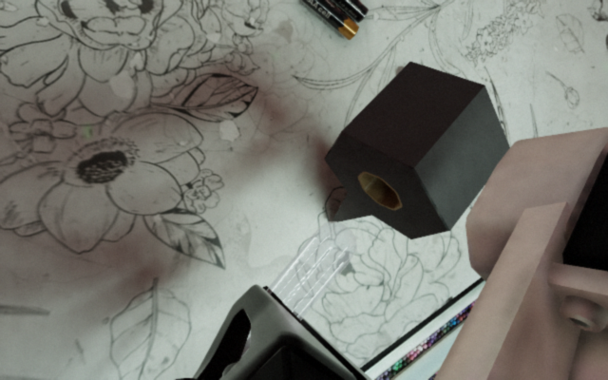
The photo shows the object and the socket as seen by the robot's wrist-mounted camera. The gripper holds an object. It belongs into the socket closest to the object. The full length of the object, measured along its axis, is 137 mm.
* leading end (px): [347, 227]
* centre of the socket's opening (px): [379, 191]
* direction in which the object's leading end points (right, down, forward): [0.65, -0.75, 0.08]
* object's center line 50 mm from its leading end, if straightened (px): [262, 325]
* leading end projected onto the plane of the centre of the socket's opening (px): [375, 196]

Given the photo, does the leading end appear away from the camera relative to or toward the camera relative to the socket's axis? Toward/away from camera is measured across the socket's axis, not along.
away

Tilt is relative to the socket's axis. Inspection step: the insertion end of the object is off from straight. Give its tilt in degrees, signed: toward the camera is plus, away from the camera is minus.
12°

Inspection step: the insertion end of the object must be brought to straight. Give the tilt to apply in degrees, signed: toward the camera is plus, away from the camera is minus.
-12°
